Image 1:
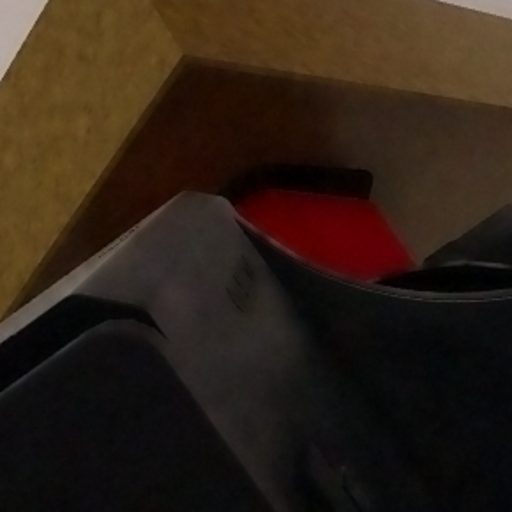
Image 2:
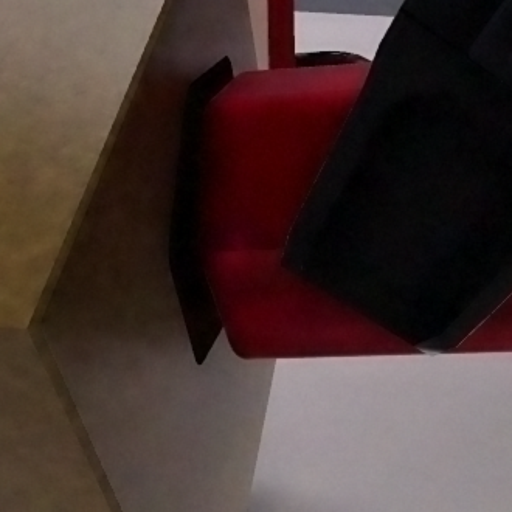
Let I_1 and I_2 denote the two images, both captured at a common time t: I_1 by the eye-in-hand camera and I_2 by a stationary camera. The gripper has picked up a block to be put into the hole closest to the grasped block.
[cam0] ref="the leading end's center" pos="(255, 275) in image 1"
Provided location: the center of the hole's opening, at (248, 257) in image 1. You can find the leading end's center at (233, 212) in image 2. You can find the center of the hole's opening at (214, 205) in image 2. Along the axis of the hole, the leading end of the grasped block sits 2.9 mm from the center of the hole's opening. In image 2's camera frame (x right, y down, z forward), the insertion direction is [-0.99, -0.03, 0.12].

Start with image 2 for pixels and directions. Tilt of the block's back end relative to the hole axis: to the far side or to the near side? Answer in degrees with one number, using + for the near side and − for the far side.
+1
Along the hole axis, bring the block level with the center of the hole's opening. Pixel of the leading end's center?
(214, 211)
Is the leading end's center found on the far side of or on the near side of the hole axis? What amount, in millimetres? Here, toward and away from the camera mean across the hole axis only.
0 mm
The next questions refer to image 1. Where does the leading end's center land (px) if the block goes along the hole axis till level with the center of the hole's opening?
(246, 260)
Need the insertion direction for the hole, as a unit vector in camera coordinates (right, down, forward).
[-0.42, -0.69, 0.59]
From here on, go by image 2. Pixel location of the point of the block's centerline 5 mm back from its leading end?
(266, 210)
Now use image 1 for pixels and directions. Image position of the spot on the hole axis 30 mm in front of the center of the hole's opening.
(344, 426)
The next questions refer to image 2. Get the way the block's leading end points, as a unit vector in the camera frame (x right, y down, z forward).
[-0.99, 0.05, 0.13]
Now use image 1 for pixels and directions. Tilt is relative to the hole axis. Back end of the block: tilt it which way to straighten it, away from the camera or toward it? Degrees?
Away from the camera, 5°
